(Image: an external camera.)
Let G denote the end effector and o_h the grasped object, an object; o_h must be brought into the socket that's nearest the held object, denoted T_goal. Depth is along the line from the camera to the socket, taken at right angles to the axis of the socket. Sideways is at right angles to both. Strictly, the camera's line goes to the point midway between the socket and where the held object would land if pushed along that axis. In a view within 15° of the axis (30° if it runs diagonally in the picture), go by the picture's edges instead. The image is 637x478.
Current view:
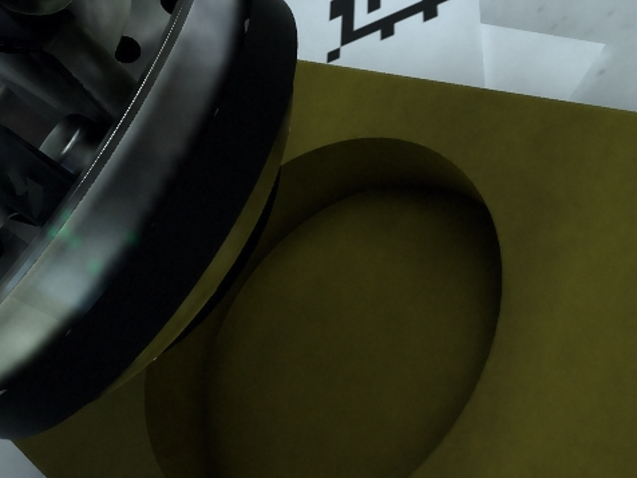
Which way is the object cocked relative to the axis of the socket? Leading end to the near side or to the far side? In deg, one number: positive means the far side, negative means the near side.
-13
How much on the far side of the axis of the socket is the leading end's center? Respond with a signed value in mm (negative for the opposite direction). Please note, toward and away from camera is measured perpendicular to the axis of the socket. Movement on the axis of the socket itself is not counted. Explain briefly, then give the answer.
Leading end at (189, 236), socket at (304, 313)
Gap along the axis ≈ 38.9 mm
Pushed straight in, it lands at (324, 337)
Its miss has a component of 30.3 px to the near side
Scale that way ≈ 3.88 px/mm
Offset = 30.3 / 3.88 = 7.8 mm
Final answer: -7.8
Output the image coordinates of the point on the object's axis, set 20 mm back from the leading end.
(84, 170)
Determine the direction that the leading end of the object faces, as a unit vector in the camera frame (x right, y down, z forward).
[0.72, 0.53, 0.45]
